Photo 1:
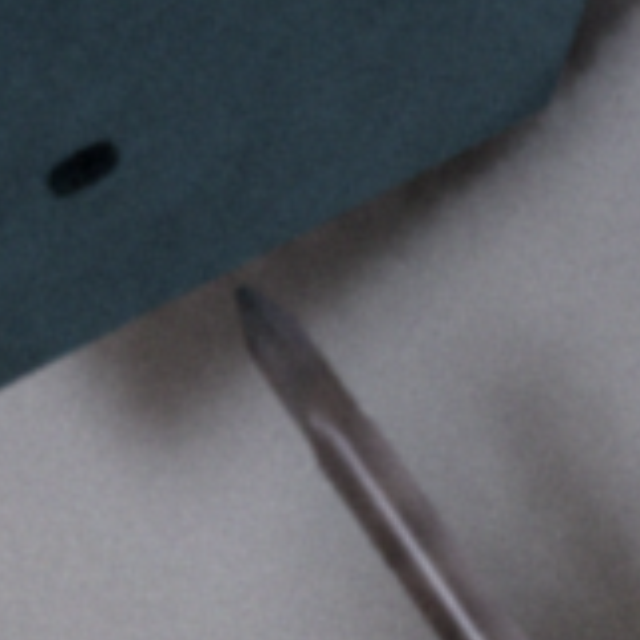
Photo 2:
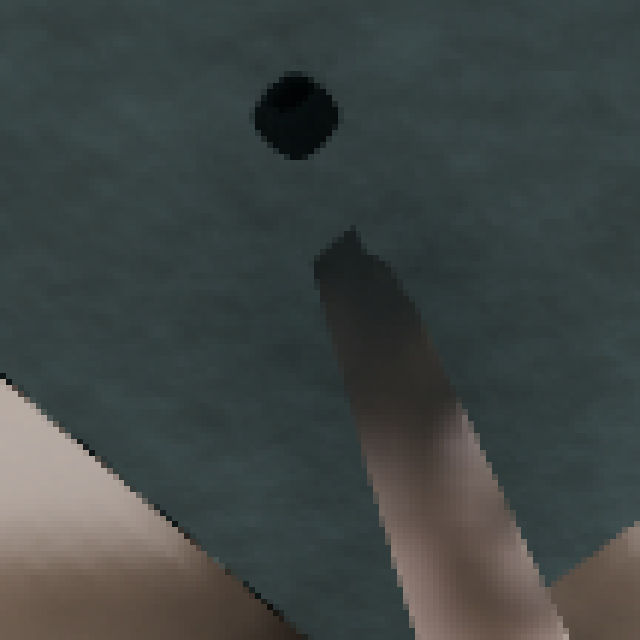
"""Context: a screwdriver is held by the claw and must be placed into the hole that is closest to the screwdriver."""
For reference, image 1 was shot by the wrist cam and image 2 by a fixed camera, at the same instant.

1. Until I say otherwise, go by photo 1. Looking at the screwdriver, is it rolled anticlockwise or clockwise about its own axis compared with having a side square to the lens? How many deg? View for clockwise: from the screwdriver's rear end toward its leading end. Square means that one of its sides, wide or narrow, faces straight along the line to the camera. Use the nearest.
Unclear from this view: probably between 22° clockwise and 7° anticlockwise. I'd look again from closer, or from another side.

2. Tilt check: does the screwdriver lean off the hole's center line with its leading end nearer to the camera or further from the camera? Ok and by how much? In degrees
further, 1°

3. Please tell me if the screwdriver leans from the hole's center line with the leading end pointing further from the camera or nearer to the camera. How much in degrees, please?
further, 1°

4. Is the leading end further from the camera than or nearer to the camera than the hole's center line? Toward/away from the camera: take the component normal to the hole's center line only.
further

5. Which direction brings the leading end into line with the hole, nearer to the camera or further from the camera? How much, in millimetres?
nearer, 2.6 mm
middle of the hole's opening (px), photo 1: (83, 169)
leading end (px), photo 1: (239, 289)
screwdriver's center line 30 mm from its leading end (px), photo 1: (479, 631)
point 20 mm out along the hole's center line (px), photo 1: (243, 400)
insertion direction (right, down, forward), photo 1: [-0.57, -0.82, 0.07]
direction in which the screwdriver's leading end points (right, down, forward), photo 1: [-0.58, -0.81, 0.10]
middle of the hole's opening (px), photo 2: (296, 117)
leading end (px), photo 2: (342, 241)
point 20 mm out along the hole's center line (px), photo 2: (325, 215)
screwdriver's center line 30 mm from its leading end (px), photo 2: (432, 481)
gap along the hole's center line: 12.3 mm
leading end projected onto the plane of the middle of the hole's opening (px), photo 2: (323, 180)
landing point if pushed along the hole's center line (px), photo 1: (142, 151)

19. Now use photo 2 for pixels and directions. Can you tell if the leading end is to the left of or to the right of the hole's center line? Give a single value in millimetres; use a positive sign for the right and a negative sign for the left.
0.5

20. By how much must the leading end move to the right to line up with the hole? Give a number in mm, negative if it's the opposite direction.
-0.5

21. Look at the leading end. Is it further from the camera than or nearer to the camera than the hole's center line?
further

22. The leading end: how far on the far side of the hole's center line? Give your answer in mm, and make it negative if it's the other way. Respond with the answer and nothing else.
4.9

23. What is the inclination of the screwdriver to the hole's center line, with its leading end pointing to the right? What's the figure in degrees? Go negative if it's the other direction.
-1
